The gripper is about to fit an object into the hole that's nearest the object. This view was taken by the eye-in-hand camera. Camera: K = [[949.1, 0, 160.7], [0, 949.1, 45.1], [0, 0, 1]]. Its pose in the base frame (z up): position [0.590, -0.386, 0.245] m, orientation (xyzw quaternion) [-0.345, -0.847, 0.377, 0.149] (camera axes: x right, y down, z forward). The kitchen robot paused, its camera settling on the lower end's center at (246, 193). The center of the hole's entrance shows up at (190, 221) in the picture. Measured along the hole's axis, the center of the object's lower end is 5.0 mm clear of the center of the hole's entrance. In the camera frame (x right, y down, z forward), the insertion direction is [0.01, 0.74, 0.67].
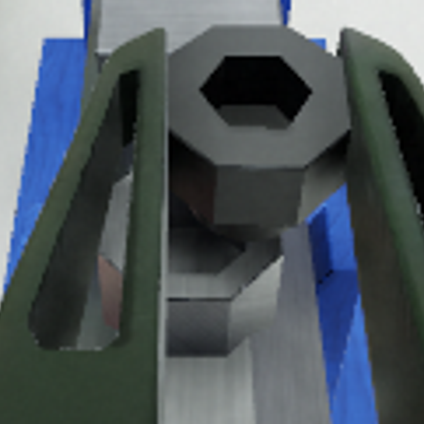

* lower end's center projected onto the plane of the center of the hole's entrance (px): (244, 214)
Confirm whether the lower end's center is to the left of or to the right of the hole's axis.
right
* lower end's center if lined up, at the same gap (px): (190, 199)
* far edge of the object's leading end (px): (247, 147)
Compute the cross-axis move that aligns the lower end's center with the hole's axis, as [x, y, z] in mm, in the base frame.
[6.5, -4.7, 0.0]
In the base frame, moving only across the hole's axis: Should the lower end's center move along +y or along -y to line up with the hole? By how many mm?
-y, 4.7 mm
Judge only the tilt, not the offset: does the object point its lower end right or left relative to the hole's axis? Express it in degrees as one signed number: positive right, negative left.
0
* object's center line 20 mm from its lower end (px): (255, 95)
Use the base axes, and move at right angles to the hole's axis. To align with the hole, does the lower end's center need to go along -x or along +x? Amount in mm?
+x, 6.5 mm
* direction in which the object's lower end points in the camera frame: [0.00, 0.72, 0.69]
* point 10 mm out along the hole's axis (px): (191, 176)
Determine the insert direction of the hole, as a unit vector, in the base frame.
[0.00, 0.00, -1.00]
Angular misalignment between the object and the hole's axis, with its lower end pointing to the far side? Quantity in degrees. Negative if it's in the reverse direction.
1
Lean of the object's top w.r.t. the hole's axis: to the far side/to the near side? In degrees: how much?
near side, 1°
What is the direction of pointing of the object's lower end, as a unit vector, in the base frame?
[-0.02, -0.02, -1.00]
